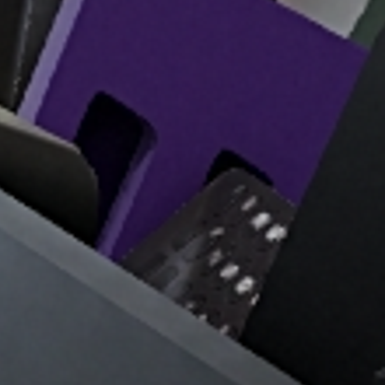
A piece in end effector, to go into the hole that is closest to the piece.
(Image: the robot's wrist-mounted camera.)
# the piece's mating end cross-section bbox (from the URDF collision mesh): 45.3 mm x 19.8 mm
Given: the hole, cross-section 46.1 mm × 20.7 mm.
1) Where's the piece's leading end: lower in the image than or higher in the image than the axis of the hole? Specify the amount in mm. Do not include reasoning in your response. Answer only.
1 mm higher

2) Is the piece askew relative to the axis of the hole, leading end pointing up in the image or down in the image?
Up

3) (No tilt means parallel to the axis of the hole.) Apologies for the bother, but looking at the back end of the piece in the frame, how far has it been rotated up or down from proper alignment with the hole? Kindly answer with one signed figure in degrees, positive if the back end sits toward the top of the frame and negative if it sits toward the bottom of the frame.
-8°

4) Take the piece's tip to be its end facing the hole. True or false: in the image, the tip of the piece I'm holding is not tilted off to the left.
False

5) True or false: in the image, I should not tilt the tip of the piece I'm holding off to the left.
True

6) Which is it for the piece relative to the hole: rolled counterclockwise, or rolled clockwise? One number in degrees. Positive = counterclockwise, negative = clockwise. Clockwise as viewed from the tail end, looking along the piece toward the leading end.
-28

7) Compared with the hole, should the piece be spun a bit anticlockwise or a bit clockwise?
anticlockwise

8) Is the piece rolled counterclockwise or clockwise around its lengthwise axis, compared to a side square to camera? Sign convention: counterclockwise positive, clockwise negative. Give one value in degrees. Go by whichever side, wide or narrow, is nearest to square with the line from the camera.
-8

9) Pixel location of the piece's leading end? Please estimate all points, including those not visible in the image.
x=186, y=239

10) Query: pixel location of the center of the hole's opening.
x=218, y=238

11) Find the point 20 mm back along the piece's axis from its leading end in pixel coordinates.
x=215, y=265

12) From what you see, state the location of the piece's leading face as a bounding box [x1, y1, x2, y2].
[113, 171, 250, 300]

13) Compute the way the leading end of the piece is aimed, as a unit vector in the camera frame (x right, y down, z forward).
[-0.40, -0.42, 0.82]

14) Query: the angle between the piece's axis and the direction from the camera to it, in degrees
29

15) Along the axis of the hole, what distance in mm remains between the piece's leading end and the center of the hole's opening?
Unclear at this size: roughly 0 to 15 mm. A closer look would settle it.

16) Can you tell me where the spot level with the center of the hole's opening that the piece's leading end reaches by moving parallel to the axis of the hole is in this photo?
x=182, y=235
